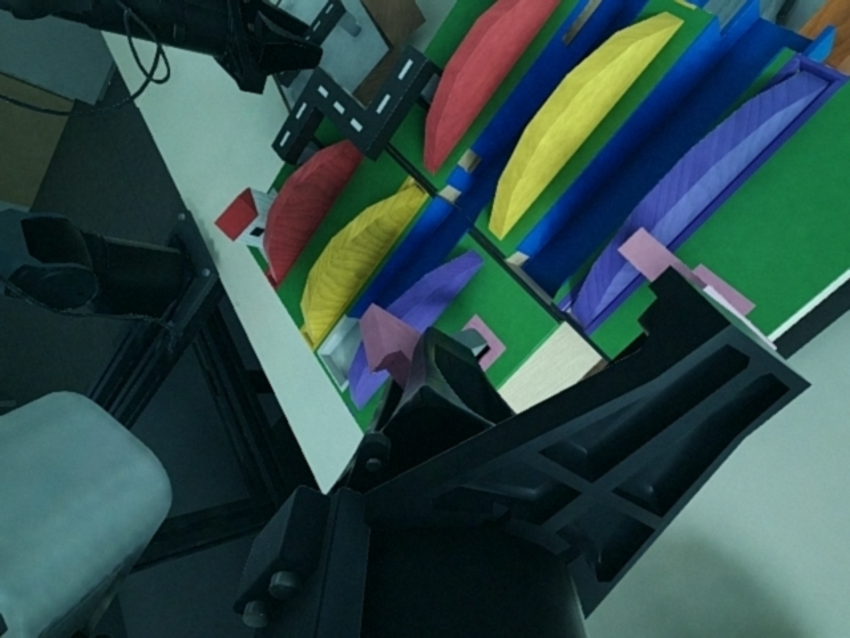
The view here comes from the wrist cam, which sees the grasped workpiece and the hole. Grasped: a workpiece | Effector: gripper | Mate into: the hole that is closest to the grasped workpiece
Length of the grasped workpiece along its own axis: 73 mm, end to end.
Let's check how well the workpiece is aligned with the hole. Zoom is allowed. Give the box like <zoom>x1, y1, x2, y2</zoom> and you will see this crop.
<zoom>430, 280, 570, 420</zoom>
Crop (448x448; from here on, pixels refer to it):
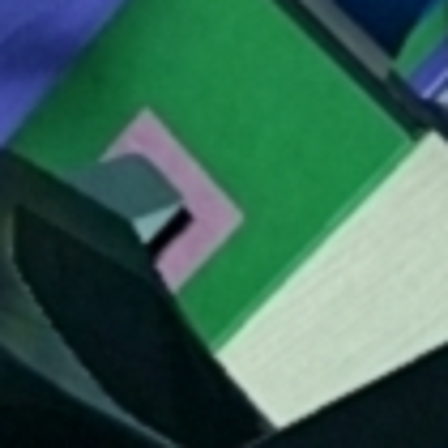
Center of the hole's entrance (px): [143, 216]
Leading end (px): [150, 195]
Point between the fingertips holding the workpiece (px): [3, 253]
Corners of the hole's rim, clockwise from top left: [144, 159], [195, 217], [142, 274], [94, 215]
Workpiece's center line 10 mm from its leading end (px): [120, 206]
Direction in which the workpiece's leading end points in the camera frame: [0.51, -0.11, 0.86]
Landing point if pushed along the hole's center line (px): [195, 200]
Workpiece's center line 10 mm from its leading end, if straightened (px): [115, 192]
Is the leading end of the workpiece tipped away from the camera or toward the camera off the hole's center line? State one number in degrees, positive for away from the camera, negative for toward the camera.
5
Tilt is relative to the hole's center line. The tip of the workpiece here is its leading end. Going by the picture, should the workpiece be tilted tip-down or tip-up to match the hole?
tip-down
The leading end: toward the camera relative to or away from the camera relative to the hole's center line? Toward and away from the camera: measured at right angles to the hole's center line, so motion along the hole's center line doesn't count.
Toward
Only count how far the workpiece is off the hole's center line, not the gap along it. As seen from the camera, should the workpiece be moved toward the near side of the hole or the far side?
far
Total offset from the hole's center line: 9 mm
